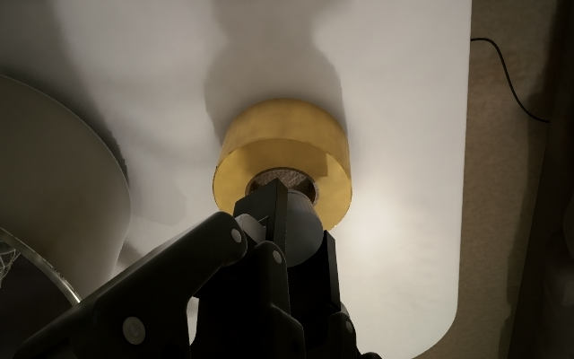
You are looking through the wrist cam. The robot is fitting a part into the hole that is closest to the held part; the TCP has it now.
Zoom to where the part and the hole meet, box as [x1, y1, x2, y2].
[230, 150, 360, 280]
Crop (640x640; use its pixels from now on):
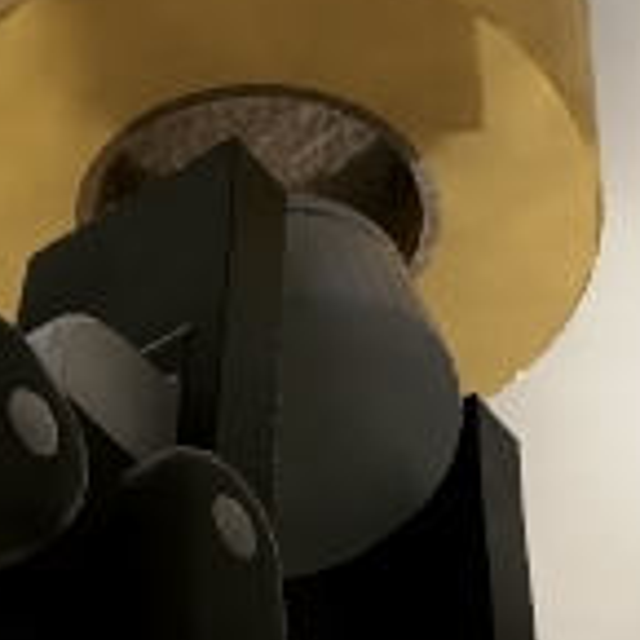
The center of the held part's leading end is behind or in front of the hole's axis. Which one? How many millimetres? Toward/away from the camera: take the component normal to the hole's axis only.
0.9 mm in front
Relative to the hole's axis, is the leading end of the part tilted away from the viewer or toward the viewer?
Away
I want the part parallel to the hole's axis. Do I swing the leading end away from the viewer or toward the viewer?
Toward
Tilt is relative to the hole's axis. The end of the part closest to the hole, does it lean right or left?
It leans left.
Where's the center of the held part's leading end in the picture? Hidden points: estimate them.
[249, 338]
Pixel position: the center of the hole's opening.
[256, 222]
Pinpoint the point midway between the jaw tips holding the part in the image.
[276, 349]
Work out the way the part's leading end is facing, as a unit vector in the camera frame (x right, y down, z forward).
[-0.20, -0.45, 0.87]
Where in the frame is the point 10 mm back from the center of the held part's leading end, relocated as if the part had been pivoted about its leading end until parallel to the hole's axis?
[240, 424]
